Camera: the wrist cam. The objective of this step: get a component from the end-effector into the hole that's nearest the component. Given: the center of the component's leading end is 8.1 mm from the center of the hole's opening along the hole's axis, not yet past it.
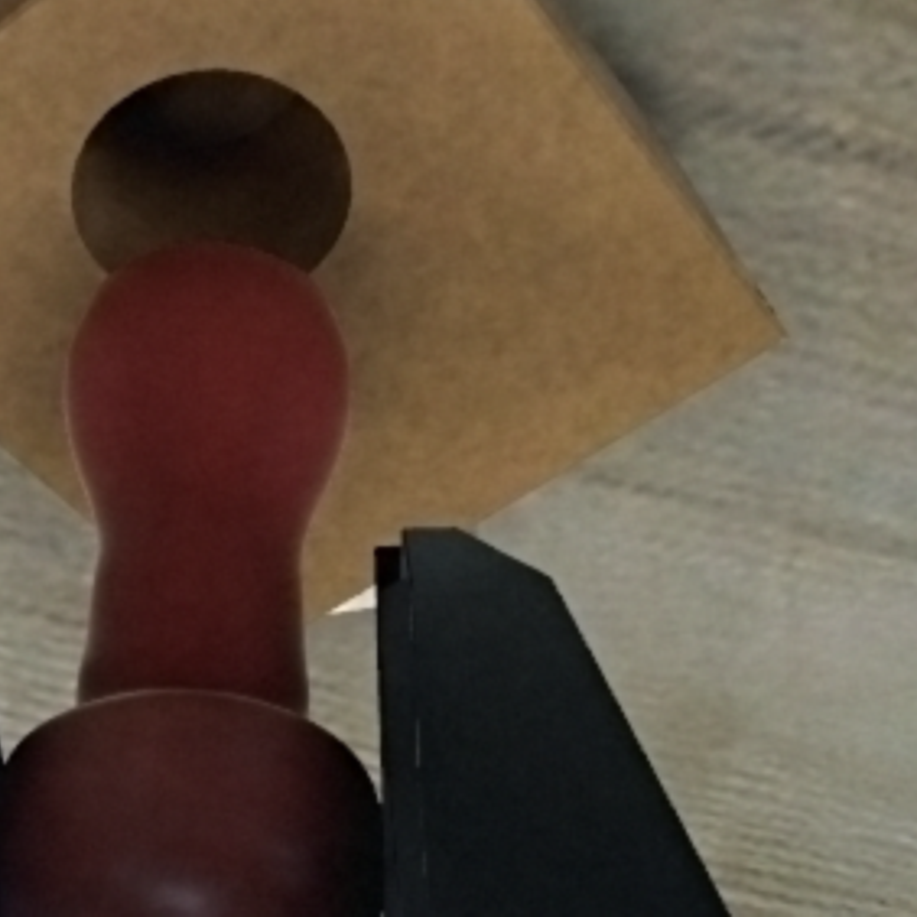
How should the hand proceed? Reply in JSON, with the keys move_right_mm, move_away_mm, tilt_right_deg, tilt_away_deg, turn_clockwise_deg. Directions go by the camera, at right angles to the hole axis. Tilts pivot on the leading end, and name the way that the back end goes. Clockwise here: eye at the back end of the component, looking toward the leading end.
{"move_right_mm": 1.2, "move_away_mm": -9.1, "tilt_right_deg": 6, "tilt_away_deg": -12, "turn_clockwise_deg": 0}

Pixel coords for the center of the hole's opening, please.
[212, 195]

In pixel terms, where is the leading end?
[211, 326]

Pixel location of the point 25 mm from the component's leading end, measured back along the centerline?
[199, 566]

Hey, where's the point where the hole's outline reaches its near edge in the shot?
[200, 69]

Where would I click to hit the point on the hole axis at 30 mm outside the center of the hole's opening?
[232, 400]

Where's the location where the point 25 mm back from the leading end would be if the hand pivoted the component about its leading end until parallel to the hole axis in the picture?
[227, 519]

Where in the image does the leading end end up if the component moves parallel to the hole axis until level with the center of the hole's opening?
[206, 276]

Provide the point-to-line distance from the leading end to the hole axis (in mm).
9
